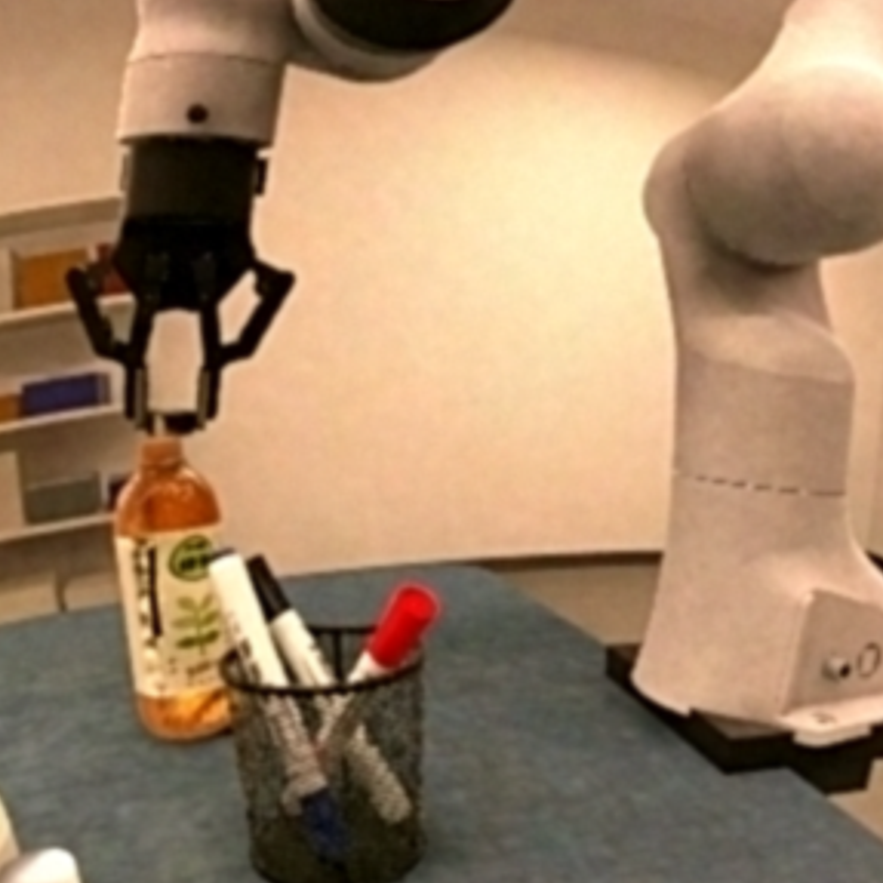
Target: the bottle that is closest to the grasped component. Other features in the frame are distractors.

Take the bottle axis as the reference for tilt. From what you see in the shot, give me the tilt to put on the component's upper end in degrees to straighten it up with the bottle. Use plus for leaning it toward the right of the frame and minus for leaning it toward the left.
-6°

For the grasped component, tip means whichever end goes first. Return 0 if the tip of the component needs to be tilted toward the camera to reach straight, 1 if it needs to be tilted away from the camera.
0

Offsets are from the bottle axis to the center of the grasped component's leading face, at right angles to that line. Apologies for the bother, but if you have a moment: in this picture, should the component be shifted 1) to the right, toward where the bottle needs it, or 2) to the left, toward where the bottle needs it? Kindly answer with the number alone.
2

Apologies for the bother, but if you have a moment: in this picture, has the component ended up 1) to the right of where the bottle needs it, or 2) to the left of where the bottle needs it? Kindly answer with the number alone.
1
